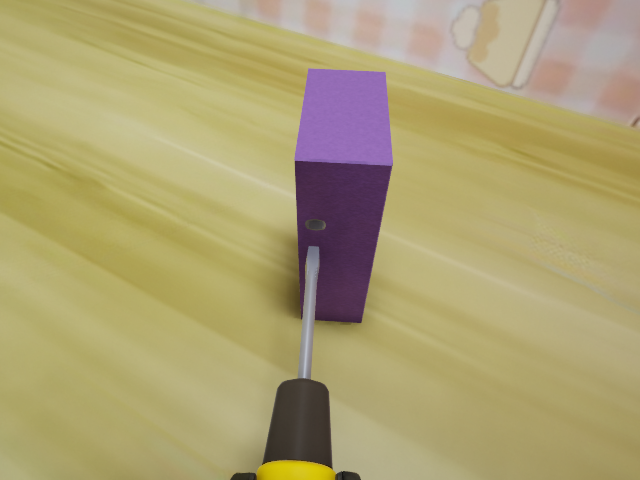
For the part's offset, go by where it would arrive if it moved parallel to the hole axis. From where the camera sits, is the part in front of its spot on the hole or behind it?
behind
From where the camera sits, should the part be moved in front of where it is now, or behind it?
in front
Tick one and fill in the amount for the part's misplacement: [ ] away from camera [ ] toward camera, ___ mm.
Away from camera, 4 mm
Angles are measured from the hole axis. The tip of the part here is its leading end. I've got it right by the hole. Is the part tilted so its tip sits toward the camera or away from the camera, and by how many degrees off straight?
Tip away from the camera, 2°
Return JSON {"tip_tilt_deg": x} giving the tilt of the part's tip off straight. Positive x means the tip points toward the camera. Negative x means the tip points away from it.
{"tip_tilt_deg": -2}
